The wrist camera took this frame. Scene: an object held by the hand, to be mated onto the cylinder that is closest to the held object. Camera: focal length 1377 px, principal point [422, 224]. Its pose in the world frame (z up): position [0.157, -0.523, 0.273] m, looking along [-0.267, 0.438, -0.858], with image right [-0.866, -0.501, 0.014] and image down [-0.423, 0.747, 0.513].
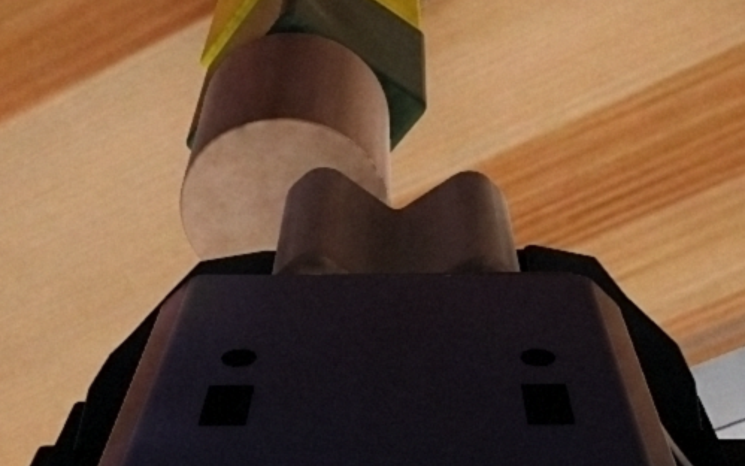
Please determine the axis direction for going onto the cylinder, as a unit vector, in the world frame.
[0.00, 0.00, -1.00]
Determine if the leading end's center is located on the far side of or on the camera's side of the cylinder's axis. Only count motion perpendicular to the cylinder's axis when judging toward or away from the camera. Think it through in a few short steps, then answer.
Leading end at [394, 268], cylinder at [285, 213]
Gap along the axis ≈ 21.8 mm
Pushed straight on, it lands at [395, 179]
Its miss has a component of 42.1 px towards the camera
Scale that way ≈ 6.51 px/mm
Offset = 42.1 / 6.51 = 6.5 mm
Answer: Camera's side
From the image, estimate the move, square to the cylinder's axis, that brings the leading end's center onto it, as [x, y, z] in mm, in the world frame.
[10.2, 11.8, 0.0]
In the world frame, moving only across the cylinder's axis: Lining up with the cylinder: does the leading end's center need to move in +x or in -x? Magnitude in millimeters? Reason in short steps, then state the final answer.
Move right ≈ -14.2 mm, along [-0.91, -0.42, 0.00]
Move away from the camera ≈ 6.5 mm, along [-0.42, 0.91, 0.00]
x: -14.2 × -0.91 + 6.5 × -0.42 = 10.2 mm
Answer: +x, 10.2 mm
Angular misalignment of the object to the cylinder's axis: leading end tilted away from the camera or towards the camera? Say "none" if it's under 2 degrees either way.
Away
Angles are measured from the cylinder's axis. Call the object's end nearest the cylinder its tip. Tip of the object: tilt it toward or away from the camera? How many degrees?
Toward, 7°
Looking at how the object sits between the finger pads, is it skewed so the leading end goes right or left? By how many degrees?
Hard to tell from this view: somewhere between 15 degrees left and 26 degrees right. I'd look again from closer, or from another side.
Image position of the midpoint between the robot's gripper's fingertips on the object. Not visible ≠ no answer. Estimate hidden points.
[394, 354]
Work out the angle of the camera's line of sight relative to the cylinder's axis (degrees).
31 degrees
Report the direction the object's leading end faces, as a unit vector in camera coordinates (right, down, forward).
[-0.02, -0.41, 0.91]
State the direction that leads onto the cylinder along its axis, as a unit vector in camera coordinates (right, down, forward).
[-0.01, -0.51, 0.86]
